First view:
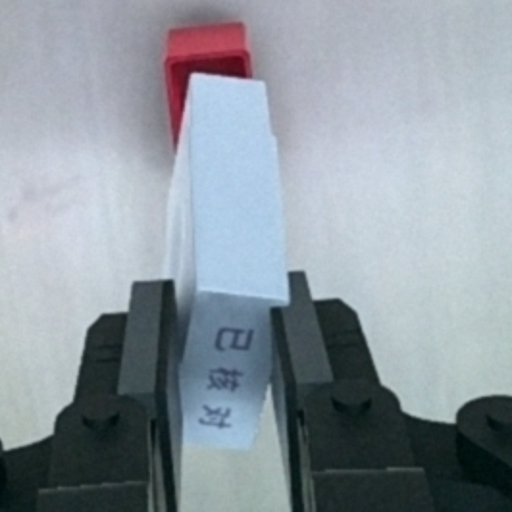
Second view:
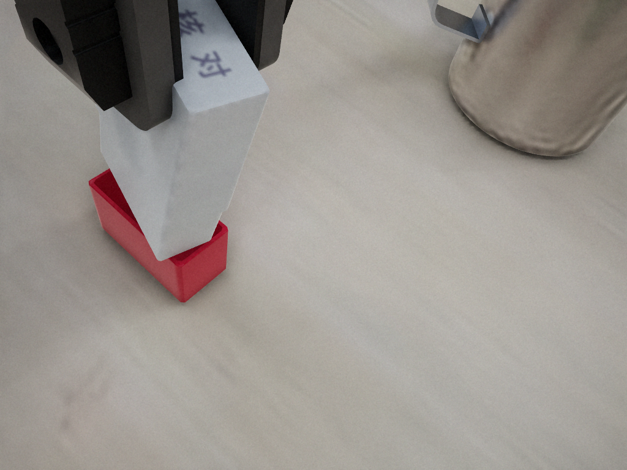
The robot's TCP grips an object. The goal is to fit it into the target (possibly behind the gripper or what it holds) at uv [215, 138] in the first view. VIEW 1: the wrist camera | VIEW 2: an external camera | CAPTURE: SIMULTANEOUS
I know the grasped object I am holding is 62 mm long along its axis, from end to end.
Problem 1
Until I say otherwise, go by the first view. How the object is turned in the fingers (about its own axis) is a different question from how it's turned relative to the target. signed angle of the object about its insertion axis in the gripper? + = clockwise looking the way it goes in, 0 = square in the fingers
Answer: +13°
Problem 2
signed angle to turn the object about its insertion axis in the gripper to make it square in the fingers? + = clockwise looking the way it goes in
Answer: -13°
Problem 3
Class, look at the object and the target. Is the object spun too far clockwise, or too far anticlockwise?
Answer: clockwise
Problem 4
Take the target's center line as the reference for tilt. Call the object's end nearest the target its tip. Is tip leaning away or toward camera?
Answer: toward
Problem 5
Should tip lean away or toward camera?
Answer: away
